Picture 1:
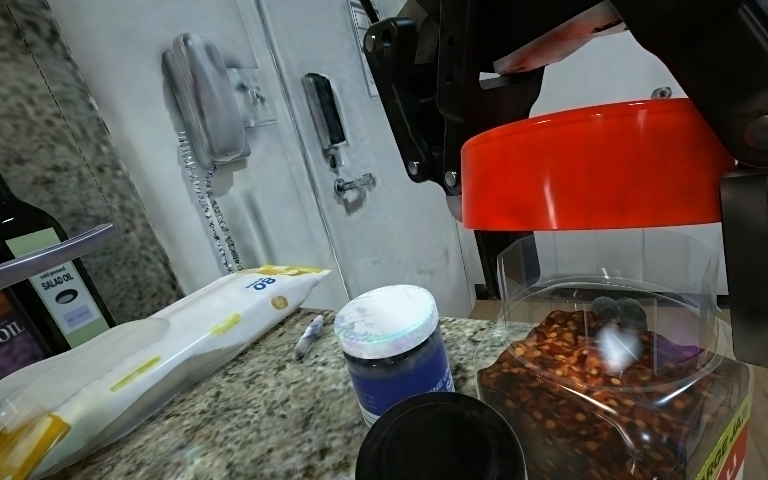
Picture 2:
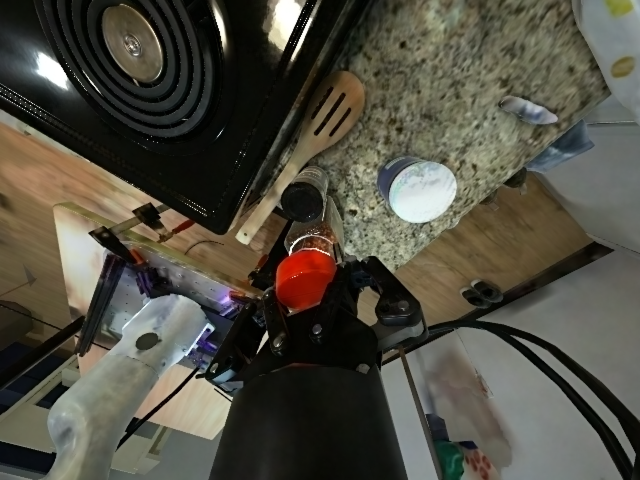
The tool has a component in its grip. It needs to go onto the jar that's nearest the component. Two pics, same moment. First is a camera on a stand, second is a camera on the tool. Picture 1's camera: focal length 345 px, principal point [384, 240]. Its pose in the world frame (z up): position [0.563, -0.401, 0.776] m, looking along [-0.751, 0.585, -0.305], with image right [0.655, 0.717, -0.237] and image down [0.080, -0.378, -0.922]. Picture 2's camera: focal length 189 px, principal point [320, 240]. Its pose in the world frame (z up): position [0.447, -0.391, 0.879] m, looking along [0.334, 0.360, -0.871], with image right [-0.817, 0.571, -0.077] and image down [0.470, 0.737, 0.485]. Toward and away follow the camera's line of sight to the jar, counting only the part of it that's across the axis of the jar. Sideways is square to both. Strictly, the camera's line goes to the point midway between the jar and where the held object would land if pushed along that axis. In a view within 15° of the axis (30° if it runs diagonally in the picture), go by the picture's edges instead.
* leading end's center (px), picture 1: [576, 222]
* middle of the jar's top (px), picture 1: [591, 255]
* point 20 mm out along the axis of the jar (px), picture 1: [587, 183]
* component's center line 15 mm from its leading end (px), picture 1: [576, 162]
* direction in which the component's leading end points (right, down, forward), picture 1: [0.06, 1.00, 0.08]
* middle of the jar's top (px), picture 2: [311, 269]
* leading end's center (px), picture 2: [307, 272]
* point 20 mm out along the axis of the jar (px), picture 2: [308, 283]
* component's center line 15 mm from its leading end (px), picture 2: [309, 286]
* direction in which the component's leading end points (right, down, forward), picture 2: [-0.14, -0.65, 0.75]
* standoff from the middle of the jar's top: 11.5 mm
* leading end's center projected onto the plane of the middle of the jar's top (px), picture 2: [309, 265]
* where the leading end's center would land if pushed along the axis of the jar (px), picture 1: [579, 263]

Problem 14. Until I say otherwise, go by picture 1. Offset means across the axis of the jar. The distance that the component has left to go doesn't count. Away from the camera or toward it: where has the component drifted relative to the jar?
Toward it

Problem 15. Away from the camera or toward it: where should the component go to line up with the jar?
Away from it

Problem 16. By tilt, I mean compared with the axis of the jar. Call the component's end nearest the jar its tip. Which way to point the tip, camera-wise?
Away from the camera.

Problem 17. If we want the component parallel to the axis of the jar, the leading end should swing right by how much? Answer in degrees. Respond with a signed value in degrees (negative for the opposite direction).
3

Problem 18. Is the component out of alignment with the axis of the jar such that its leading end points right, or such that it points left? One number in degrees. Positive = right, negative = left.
-3
